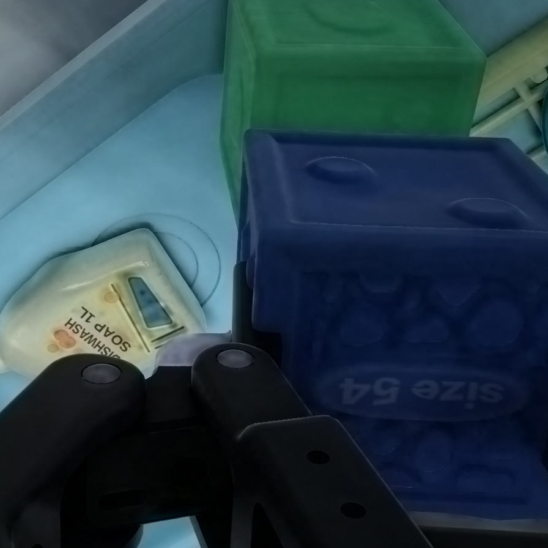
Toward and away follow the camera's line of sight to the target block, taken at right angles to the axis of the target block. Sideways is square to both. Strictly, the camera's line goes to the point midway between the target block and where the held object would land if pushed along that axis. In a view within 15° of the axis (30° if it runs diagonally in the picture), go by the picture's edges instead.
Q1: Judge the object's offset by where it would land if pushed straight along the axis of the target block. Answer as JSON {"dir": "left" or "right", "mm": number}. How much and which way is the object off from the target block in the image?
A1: {"dir": "left", "mm": 7.6}
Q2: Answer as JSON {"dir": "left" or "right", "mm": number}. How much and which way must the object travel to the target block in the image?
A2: {"dir": "right", "mm": 7.6}
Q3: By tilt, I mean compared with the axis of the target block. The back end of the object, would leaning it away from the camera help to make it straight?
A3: Yes
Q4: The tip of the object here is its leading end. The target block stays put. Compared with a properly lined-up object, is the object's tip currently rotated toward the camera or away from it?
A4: The tip is rotated 11.3° away from the camera.
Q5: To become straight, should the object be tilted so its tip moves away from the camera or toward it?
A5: It should be tilted so its tip moves toward the camera.
